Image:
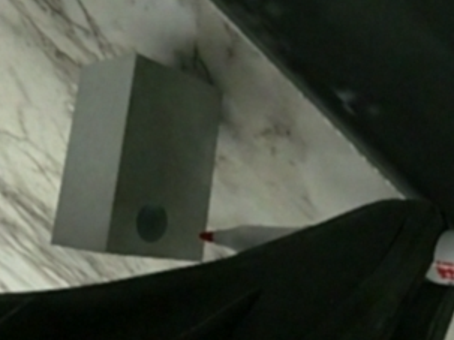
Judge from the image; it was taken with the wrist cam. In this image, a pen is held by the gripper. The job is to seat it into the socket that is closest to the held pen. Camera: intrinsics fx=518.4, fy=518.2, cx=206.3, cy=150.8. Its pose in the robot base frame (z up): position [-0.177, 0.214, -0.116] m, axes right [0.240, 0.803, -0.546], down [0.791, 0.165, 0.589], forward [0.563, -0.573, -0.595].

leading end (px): [199, 235]
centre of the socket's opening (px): [152, 222]
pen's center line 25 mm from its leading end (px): [268, 241]
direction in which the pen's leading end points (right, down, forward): [-0.72, 0.05, 0.69]
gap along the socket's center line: 15 mm
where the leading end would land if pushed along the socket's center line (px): [165, 232]
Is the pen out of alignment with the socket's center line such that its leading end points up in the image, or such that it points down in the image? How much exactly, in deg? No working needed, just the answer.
1 degree down
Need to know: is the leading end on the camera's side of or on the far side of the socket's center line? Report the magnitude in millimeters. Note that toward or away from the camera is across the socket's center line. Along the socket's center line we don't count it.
6 mm to the far side
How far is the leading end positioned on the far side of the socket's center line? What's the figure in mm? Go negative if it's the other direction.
6
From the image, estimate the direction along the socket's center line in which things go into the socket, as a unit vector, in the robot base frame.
[0.25, -0.97, 0.00]
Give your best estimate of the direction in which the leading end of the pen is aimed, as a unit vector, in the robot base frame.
[0.25, -0.97, 0.02]
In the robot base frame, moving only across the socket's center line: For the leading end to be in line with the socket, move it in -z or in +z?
+z
